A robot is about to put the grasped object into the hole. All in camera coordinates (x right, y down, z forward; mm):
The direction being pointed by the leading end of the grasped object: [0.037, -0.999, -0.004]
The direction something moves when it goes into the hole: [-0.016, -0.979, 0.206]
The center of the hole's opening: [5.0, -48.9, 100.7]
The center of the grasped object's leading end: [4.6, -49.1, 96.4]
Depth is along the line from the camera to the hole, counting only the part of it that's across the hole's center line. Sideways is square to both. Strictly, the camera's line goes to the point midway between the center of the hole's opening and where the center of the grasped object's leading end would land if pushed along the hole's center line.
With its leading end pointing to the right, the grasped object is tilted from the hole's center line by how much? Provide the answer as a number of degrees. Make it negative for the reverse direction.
4

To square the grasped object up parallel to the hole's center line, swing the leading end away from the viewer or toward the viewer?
away

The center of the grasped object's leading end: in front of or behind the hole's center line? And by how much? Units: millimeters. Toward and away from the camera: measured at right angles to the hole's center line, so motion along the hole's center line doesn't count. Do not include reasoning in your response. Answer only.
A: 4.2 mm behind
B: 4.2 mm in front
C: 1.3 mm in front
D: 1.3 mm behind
B
